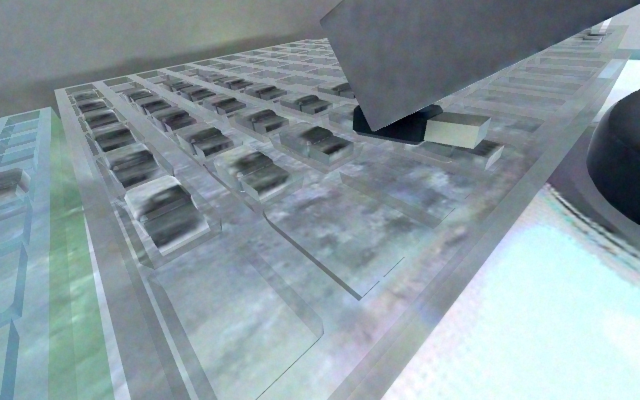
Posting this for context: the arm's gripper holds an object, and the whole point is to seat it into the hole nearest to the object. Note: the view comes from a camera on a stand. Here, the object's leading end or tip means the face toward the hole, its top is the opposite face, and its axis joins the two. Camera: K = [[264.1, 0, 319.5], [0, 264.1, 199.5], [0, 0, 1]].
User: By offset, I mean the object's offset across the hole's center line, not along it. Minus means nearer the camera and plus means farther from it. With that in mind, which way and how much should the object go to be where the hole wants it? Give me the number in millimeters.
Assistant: +2.0 mm
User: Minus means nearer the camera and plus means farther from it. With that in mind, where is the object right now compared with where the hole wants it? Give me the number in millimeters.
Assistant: -2.0 mm
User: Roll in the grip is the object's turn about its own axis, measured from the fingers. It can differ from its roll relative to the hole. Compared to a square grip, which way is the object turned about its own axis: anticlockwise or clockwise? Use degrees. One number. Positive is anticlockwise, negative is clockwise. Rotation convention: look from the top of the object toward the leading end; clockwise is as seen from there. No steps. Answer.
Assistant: -18
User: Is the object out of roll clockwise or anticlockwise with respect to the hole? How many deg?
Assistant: 9 degrees anticlockwise
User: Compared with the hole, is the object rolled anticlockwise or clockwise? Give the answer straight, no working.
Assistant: Anticlockwise
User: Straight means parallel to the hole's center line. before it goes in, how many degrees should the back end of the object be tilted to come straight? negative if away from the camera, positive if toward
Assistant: +10°
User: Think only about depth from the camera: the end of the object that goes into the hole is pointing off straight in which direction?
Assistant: Toward the camera
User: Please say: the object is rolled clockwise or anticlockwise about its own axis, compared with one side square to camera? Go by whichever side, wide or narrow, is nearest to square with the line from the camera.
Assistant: Clockwise
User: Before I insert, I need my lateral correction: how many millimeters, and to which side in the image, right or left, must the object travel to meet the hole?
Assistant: 1.7 mm, left
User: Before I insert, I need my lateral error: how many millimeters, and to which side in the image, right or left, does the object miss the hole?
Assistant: 1.7 mm, right
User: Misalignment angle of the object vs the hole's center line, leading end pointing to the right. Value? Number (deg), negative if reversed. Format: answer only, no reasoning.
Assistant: -2
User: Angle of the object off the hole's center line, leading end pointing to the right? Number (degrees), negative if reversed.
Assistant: -2
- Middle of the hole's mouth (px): [401, 175]
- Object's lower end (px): [413, 137]
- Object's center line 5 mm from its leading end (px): [416, 116]
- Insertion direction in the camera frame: [0.08, 0.79, 0.60]
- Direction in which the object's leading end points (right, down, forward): [0.00, 0.88, 0.48]
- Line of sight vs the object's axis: 76 degrees
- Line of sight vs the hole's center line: 58 degrees
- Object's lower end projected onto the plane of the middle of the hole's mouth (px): [407, 180]
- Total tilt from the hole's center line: 10 degrees
